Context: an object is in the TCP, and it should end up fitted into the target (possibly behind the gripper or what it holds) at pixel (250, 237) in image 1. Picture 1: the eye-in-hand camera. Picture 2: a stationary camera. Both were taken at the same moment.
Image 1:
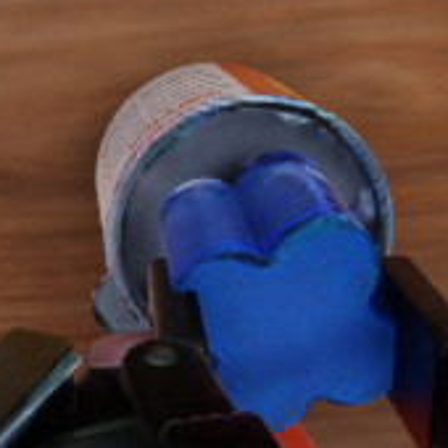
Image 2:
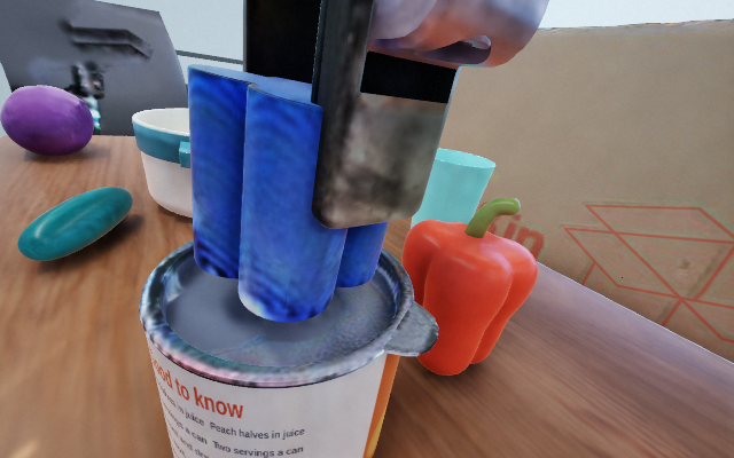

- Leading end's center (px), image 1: (254, 242)
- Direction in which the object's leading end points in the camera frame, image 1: [0.02, -0.27, 0.96]
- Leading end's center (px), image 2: (290, 259)
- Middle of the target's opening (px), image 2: (291, 272)
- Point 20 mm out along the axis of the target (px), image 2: (294, 200)
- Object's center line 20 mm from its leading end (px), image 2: (300, 186)
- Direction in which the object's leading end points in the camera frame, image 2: [-0.22, 0.87, 0.44]
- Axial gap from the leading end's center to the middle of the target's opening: 4.1 mm
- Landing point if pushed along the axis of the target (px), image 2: (290, 272)
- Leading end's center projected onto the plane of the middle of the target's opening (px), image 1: (250, 235)
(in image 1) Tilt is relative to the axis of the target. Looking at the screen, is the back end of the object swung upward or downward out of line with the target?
downward
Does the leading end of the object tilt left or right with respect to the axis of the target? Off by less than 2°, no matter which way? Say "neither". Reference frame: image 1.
Right
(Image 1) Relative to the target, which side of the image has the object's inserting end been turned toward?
Right
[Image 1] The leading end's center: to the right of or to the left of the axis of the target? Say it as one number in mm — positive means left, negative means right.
0.1
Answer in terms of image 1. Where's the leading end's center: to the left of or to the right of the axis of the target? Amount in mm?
0.1 mm left
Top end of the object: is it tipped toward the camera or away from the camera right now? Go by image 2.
toward
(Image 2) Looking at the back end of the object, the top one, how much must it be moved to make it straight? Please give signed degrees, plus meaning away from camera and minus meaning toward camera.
+2.2°
